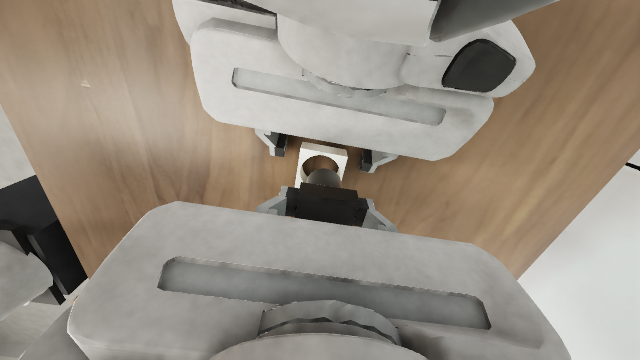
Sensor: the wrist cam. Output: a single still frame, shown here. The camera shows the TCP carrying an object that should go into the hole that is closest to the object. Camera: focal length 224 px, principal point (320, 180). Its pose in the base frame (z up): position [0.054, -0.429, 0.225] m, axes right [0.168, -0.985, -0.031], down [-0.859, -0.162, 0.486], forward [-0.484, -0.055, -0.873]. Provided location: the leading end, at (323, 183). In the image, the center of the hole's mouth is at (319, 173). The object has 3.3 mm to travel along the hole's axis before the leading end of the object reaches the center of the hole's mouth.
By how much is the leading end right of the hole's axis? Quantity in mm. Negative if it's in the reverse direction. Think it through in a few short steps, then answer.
Leading end at (323, 183), hole at (319, 173)
Gap along the axis ≈ 3.3 mm
Pushed straight in, it lands at (323, 181)
Its miss has a component of 4.4 px right
Scale that way ≈ 0.96 px/mm
Offset = 4.4 / 0.96 = 4.6 mm
Answer: 4.6

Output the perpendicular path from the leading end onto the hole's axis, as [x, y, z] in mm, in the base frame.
[8.9, 5.8, 0.0]

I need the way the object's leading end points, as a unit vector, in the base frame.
[0.02, 0.00, -1.00]

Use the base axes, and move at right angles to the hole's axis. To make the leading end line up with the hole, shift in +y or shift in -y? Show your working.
Move right ≈ -4.6 mm, along [0.13, -0.99, 0.00]
Move away from the camera ≈ -9.5 mm, along [-0.99, -0.13, 0.00]
y: -4.6 × -0.99 + -9.5 × -0.13 = 5.8 mm
Answer: +y

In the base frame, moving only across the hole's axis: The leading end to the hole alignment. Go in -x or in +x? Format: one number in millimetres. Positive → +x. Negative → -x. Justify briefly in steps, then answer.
Move right ≈ -4.6 mm, along [0.13, -0.99, 0.00]
Move away from the camera ≈ -9.5 mm, along [-0.99, -0.13, 0.00]
x: -4.6 × 0.13 + -9.5 × -0.99 = 8.8 mm
Answer: 8.8

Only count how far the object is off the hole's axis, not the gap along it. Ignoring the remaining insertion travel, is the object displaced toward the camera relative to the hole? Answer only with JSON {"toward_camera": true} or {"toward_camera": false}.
{"toward_camera": false}

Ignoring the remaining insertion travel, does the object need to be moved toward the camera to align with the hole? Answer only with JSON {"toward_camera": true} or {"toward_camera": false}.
{"toward_camera": true}

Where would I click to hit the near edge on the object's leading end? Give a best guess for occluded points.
(324, 168)

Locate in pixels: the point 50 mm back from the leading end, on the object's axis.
(323, 213)

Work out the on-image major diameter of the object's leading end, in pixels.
35 px

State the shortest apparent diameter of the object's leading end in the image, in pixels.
30 px

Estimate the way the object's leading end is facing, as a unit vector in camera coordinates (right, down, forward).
[0.03, -0.50, 0.86]

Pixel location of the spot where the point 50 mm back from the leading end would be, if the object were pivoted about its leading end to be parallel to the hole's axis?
(323, 213)
